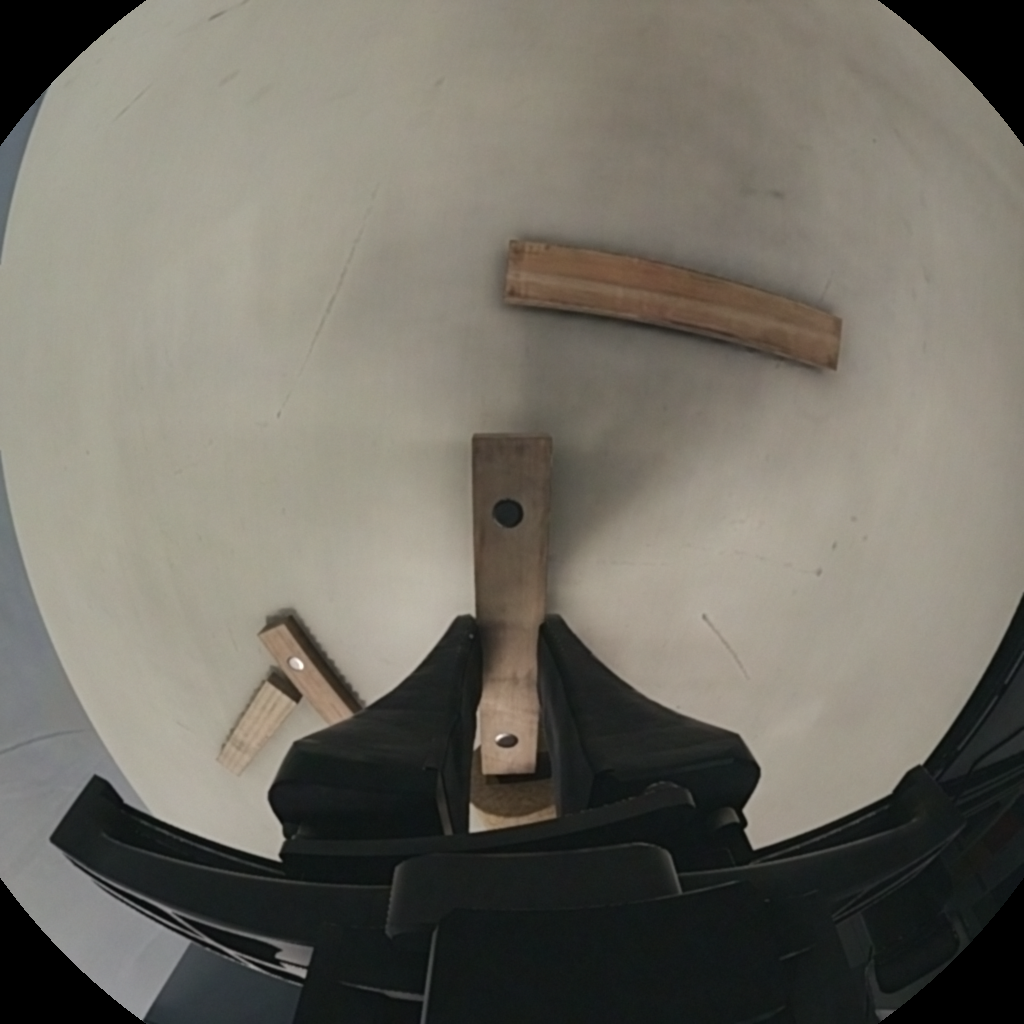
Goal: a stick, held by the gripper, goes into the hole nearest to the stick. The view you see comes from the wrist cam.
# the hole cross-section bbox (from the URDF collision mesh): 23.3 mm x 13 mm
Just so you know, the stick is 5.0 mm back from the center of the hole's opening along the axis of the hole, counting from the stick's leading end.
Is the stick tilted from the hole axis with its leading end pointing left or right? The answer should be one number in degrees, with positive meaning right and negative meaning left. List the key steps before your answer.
Leading end at (508, 766)
50 mm back along its center line: (509, 654)
If it were straight, that would be at (465, 658)
The difference has a component of 42.1 px right
At about 3.61 px/mm, that's 42.1 / 3.61 = 11.7 mm
Its tail end leans asin(11.7 / 50) = 14° that way, so its leading end points left
Answer: -14

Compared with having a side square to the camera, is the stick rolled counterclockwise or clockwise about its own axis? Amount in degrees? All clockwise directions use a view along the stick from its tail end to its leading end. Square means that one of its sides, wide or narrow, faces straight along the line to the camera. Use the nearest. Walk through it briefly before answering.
Across its leading end, its midline runs from (482, 766) to (534, 765)
Square to the camera, that would run from (482, 765) to (534, 766)
So it's rolled about 2° counterclockwise
Answer: counterclockwise, 2°

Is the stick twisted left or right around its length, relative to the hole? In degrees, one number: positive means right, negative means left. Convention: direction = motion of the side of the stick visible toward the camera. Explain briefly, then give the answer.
Across its leading end, its midline runs from (482, 766) to (534, 765)
Matched to the hole, that would run from (482, 765) to (534, 767)
So it's rolled about 4° right
Answer: 4

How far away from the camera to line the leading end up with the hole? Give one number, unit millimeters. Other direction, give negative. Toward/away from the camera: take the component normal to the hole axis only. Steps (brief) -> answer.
Leading end at (508, 766), hole at (518, 768)
Gap along the axis ≈ 5.0 mm
Pushed straight in, it lands at (512, 774)
Its miss has a component of 3.3 px towards the camera
Scale that way ≈ 2.11 px/mm
Offset = 3.3 / 2.11 = 1.6 mm
Answer: 1.6

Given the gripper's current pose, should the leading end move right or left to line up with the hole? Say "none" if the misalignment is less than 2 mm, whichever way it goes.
right

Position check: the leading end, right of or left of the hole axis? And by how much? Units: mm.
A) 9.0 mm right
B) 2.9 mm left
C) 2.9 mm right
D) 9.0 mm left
B
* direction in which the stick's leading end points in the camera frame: [-0.01, 0.95, 0.31]
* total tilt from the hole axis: 14°
